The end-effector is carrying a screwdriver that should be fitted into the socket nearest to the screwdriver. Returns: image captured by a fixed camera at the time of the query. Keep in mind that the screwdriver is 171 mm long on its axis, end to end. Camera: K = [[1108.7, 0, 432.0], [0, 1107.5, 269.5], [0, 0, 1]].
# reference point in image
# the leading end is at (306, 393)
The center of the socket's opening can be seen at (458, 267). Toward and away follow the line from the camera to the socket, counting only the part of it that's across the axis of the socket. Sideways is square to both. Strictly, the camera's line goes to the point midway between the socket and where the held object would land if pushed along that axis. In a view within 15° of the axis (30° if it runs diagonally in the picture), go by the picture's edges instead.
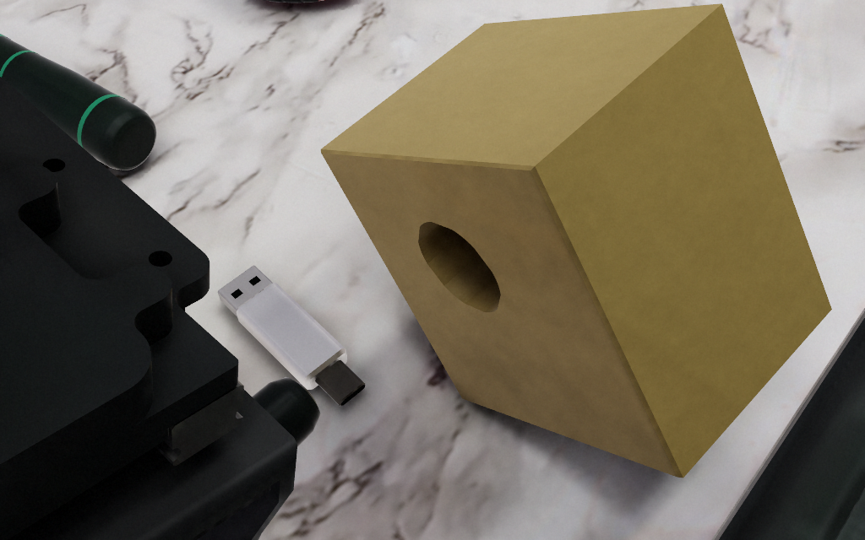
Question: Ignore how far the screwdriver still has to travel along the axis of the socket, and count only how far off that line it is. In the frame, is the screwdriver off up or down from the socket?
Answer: up
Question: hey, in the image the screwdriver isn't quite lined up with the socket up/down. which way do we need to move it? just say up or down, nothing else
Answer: down
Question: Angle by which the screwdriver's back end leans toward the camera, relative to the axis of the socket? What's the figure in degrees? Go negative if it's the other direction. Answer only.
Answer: -1
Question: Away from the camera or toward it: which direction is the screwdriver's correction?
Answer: Away from the camera.
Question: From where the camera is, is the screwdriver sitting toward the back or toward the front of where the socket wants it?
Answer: front
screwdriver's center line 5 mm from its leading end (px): (286, 411)
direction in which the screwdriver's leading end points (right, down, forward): [0.69, -0.62, 0.39]
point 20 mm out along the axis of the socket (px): (388, 330)
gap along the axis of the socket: 41.2 mm
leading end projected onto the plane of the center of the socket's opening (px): (459, 258)
